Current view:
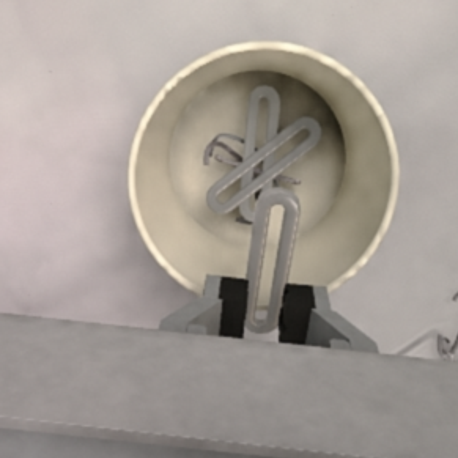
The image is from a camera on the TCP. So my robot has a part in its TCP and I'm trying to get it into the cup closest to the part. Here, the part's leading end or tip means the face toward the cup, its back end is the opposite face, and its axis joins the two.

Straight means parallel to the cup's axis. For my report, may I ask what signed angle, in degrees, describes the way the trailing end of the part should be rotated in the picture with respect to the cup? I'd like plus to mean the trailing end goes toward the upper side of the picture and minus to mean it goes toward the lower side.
+20°
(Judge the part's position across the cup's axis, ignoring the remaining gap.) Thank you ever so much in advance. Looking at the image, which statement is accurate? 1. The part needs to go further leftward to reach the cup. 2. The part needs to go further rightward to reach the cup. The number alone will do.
1
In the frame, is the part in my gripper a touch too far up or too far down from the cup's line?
down
